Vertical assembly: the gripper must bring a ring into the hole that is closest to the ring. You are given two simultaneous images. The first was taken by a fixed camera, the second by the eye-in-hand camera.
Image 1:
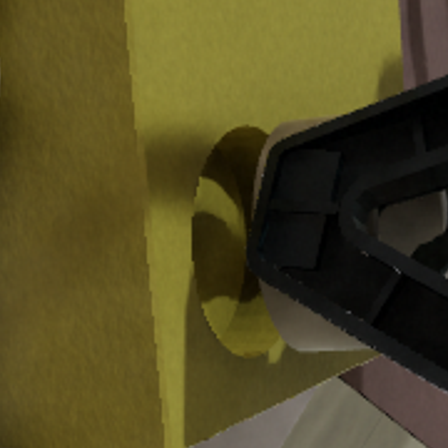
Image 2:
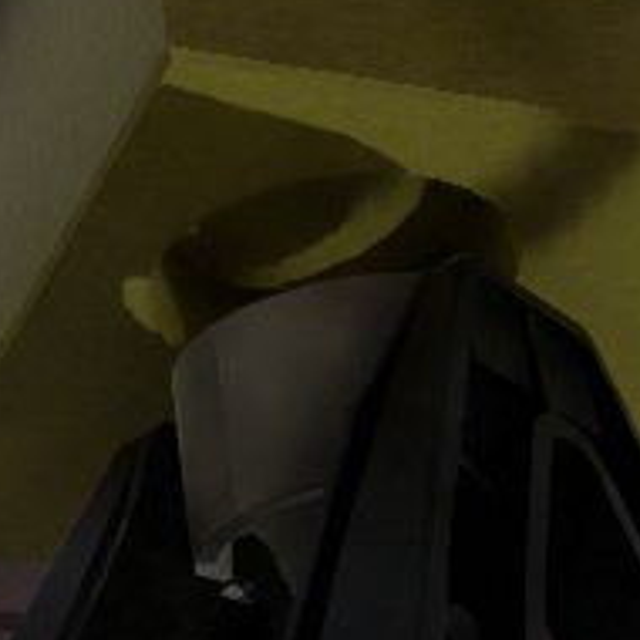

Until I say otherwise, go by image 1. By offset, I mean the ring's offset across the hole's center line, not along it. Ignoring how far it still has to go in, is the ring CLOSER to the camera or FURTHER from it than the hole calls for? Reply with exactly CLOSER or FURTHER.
CLOSER

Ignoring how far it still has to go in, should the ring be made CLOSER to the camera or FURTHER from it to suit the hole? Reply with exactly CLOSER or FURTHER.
FURTHER

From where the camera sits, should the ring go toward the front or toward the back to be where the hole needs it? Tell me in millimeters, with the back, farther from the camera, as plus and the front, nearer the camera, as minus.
+0.9 mm

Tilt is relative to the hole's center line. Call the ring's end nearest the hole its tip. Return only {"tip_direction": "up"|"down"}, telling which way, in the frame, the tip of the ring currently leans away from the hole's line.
{"tip_direction": "down"}

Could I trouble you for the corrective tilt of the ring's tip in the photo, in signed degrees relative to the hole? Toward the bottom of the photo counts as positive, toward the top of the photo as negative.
-3°

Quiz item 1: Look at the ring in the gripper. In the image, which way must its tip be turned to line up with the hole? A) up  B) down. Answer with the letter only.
A

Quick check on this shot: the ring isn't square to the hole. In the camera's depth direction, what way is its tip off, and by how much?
Toward the camera, 5°

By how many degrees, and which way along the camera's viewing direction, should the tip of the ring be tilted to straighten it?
5° away from the camera
